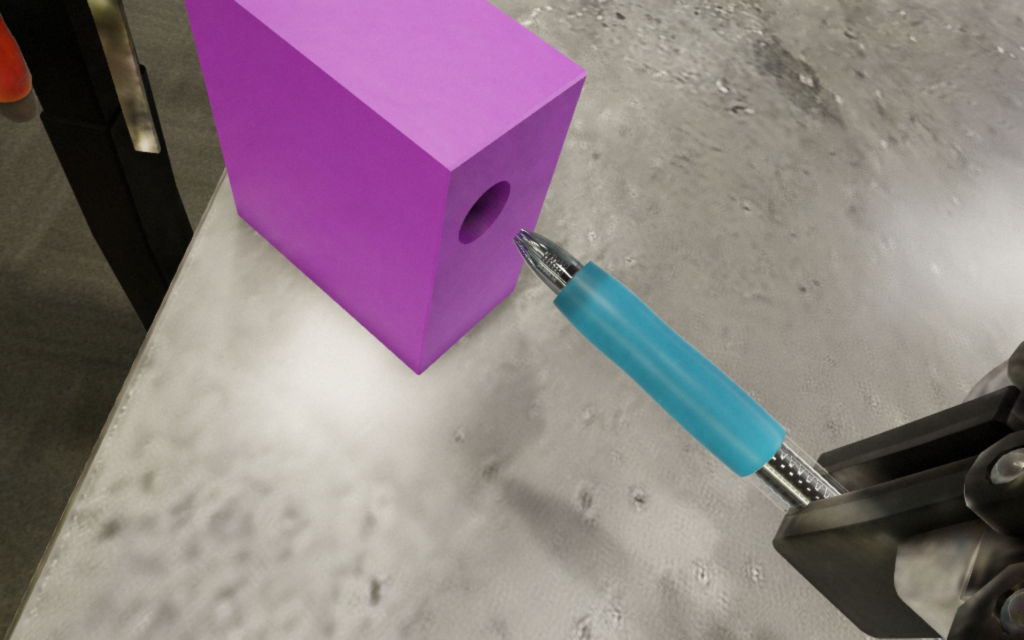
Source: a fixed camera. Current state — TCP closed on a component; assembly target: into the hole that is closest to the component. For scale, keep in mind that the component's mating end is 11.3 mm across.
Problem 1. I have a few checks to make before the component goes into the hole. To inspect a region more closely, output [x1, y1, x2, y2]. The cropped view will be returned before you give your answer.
[430, 30, 800, 400]
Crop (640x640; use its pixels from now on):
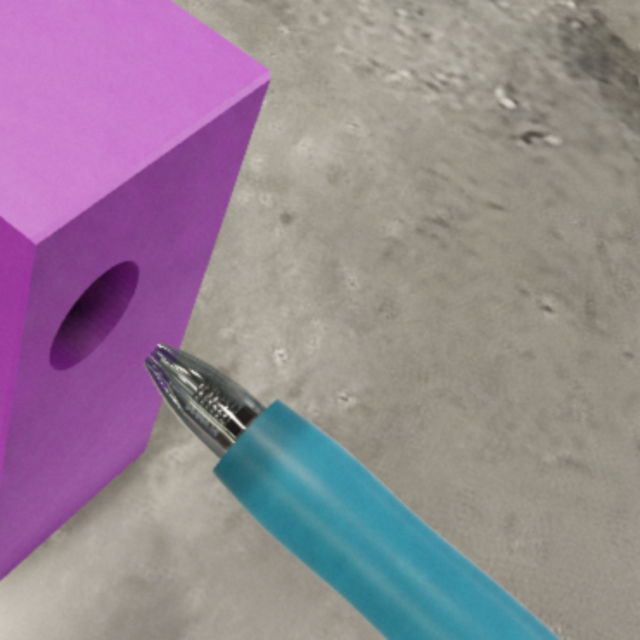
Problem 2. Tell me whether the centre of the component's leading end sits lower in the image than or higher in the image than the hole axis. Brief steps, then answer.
Leading end at (153, 353), hole at (95, 316)
Gap along the axis ≈ 7.6 mm
Pushed straight in, it lands at (95, 308)
Its miss has a component of 7.5 px toward the top of the picture
Scale that way ≈ 9.95 px/mm
Offset = 7.5 / 9.95 = 0.8 mm
So: higher
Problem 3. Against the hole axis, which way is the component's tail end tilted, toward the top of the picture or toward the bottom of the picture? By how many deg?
3° down
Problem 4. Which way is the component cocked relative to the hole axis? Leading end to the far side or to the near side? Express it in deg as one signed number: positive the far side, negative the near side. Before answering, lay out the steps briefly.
If it were straight, the component would be seen about 73° from end-on
It's seen about 80° from end-on
Its tail end leans 80 - 73 = 7° to the far side, so its leading end points to the near side
So: -7
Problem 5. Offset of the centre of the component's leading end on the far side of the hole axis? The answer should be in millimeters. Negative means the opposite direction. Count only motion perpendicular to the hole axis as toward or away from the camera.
-1.4
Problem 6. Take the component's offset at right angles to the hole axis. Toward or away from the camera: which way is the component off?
Toward the camera
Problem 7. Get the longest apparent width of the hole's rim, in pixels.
134
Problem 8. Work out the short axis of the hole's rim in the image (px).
46
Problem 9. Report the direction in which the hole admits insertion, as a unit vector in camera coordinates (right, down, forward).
[-0.75, -0.62, 0.22]
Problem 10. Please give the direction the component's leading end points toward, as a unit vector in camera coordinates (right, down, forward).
[-0.74, -0.67, 0.10]
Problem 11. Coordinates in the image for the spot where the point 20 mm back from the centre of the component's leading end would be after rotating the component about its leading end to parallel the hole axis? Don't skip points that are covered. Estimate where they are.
(311, 478)
